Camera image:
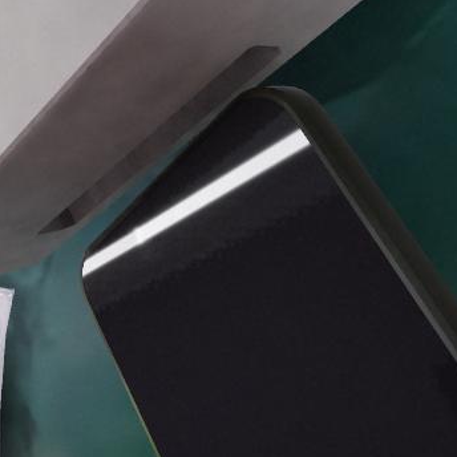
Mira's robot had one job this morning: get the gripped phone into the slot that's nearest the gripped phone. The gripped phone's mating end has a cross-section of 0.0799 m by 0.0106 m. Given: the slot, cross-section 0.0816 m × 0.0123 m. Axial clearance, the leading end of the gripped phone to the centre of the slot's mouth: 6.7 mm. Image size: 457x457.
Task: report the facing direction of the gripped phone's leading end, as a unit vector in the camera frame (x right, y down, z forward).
[-0.45, -0.81, 0.37]
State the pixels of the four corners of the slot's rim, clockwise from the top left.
(34,235), (252,45), (289,46), (71,227)
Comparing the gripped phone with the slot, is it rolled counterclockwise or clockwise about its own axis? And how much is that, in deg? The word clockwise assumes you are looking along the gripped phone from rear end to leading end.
Counterclockwise, 1 degree
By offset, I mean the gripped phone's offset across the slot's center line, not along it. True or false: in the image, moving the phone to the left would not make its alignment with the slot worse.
True
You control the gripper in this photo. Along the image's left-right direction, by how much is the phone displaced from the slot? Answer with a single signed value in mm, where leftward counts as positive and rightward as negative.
-2 mm
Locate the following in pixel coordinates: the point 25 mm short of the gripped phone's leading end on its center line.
(220,276)
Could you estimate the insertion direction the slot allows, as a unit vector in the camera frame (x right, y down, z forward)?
[-0.41, -0.86, 0.31]
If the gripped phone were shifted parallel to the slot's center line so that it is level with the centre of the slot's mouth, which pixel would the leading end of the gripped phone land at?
(153,152)
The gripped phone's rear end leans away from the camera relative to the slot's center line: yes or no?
No
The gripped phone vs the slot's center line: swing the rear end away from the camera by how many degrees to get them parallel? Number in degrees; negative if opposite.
4
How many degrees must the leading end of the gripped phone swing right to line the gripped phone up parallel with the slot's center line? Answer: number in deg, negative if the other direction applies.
3
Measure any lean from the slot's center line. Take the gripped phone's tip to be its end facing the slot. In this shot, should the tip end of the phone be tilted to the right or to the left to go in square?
It should be tilted to the right.
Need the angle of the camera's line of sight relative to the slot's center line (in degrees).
73 degrees
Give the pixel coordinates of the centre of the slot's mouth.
(143,154)
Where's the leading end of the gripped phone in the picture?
(165,178)
